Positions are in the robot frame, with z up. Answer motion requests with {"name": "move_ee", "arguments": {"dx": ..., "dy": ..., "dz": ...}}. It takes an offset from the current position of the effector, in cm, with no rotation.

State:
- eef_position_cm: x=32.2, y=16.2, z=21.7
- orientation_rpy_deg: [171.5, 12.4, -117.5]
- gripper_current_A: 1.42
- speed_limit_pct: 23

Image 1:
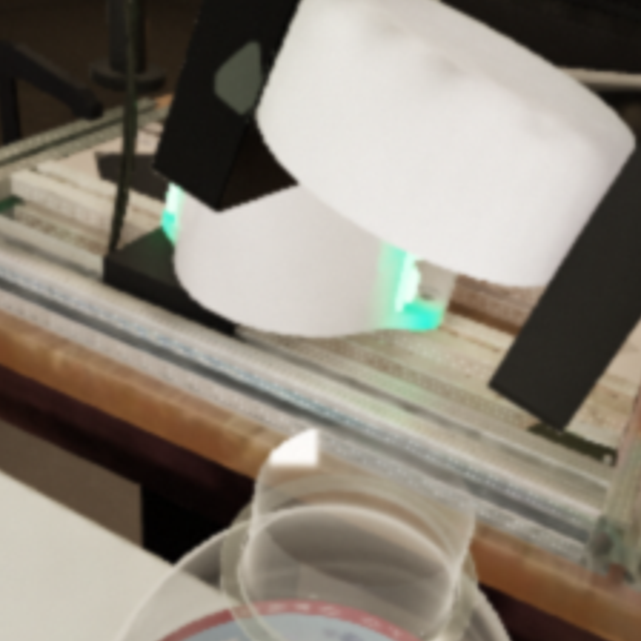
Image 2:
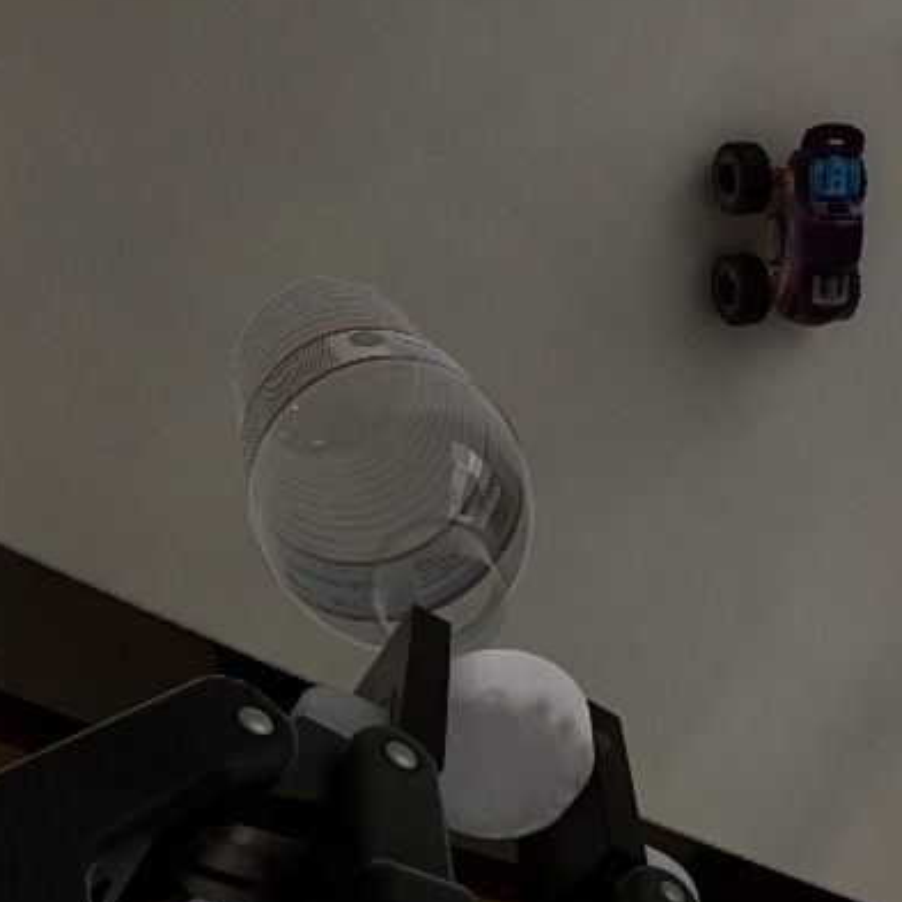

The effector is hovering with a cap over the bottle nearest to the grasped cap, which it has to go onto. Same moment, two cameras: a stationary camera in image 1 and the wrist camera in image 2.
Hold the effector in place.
{"name": "move_ee", "arguments": {"dx": 0.0, "dy": 0.0, "dz": 0.0}}
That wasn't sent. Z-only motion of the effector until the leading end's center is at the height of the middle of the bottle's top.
{"name": "move_ee", "arguments": {"dx": 0.0, "dy": 0.0, "dz": -3.2}}
